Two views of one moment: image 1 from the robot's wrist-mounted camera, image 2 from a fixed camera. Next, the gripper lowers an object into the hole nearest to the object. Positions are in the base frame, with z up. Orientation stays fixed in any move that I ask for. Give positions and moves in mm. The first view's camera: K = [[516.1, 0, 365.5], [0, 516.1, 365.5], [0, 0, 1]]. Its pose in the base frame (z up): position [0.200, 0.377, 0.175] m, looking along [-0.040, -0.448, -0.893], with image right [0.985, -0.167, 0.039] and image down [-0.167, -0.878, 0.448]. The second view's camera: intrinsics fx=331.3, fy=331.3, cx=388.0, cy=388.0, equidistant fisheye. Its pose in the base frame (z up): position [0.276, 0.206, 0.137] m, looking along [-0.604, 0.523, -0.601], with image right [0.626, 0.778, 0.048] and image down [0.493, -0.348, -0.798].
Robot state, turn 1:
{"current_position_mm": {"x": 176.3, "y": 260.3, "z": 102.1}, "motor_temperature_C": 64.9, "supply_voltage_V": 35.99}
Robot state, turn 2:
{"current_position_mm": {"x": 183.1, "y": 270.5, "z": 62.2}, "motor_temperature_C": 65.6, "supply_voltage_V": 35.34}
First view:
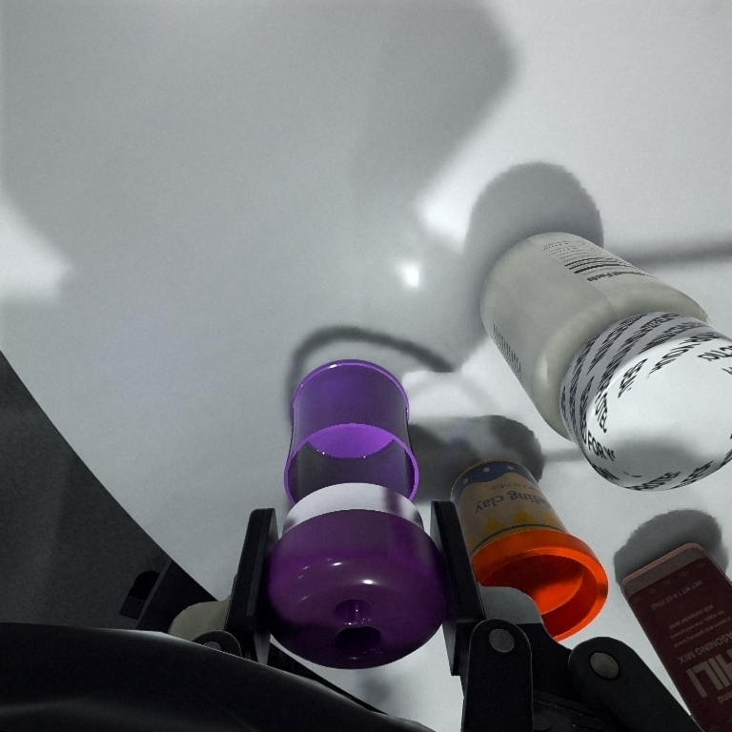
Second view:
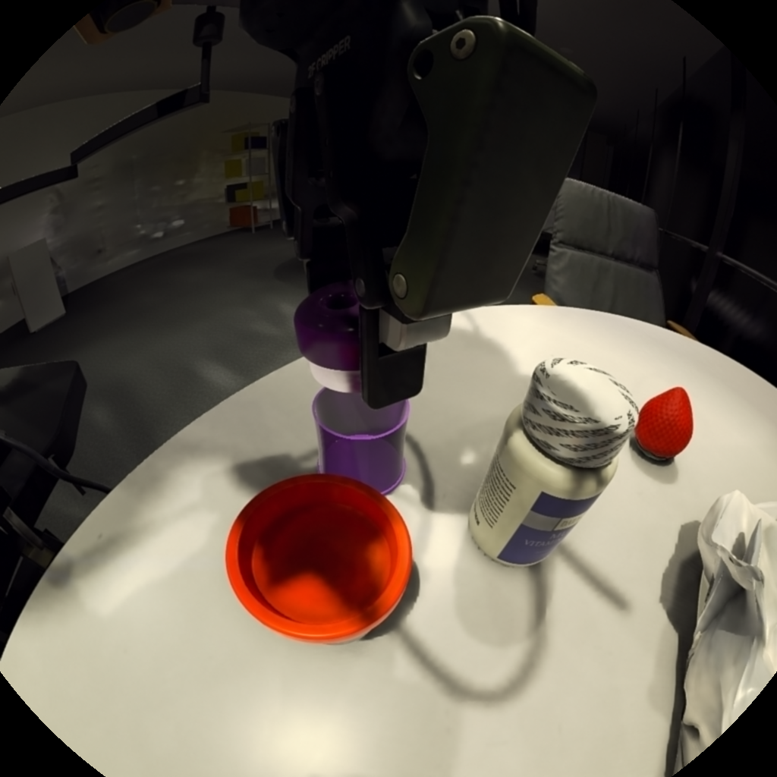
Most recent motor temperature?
65.6 C
